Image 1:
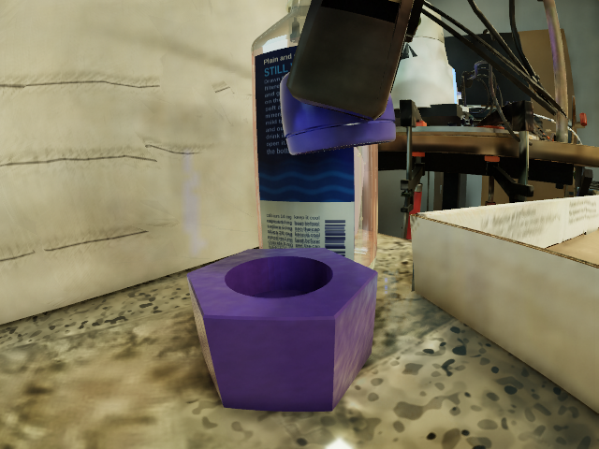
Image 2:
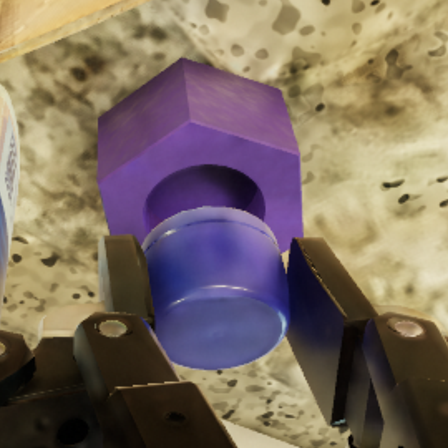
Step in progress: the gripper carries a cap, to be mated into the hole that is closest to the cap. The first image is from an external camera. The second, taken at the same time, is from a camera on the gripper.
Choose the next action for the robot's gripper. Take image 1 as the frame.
Swing the cap's rear end 7 degrees right, pivoting on its leading end. Shift the cap 19.6 mm left. Then guide it straight in.
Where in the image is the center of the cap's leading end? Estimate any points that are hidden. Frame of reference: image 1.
(343, 147)
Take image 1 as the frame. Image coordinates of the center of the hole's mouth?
(278, 273)
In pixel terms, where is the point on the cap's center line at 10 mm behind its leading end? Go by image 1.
(337, 112)
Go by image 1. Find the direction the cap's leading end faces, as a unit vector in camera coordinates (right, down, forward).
[0.16, 0.97, 0.21]
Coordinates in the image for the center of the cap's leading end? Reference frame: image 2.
(207, 252)
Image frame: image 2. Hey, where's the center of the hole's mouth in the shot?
(203, 214)
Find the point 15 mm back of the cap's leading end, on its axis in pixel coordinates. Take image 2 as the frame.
(214, 307)
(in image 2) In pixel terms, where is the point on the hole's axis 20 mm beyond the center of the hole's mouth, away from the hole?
(210, 265)
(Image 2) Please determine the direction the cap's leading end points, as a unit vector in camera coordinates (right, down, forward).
[-0.04, -0.74, 0.68]
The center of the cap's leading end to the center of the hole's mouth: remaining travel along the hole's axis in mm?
36.4 mm
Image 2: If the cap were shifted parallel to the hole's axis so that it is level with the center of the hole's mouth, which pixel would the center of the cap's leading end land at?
(194, 154)
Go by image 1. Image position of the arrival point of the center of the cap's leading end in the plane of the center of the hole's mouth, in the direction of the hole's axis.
(343, 271)
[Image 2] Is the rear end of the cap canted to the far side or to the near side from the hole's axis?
Far side
